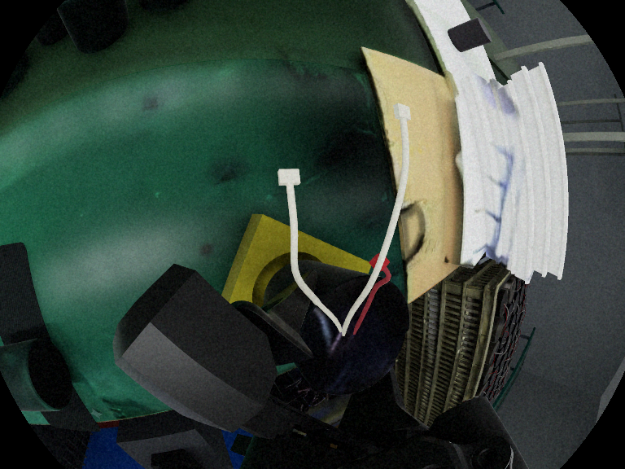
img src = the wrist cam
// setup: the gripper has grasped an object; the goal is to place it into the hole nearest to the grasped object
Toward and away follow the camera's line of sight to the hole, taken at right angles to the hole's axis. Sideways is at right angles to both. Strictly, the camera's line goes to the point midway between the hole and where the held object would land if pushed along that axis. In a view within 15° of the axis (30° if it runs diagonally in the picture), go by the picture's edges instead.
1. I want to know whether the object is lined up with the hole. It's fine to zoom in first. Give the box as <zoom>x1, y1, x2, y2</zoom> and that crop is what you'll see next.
<zoom>190, 150, 490, 450</zoom>
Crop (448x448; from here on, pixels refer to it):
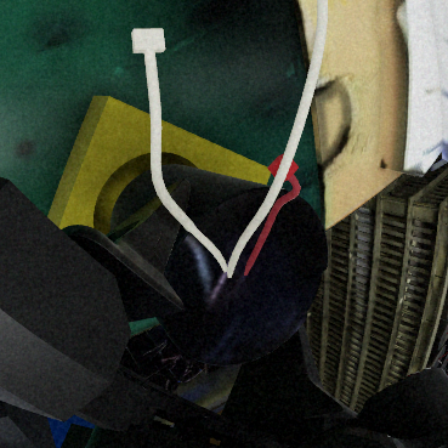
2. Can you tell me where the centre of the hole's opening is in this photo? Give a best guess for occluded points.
(156, 215)
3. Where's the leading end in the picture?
(169, 224)
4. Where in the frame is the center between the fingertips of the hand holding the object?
(232, 241)
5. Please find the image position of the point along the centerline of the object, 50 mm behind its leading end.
(203, 248)
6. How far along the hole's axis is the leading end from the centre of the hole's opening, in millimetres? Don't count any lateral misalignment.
9.0 mm
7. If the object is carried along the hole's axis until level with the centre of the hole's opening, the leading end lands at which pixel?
(163, 219)
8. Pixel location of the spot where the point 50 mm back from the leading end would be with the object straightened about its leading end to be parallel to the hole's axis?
(212, 256)
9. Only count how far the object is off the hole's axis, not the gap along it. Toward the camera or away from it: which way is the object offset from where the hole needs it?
Away
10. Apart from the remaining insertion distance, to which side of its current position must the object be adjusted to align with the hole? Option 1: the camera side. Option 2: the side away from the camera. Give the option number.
1
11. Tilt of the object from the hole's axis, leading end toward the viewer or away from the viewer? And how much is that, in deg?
Away, 9 degrees
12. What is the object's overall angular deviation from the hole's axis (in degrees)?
9 degrees
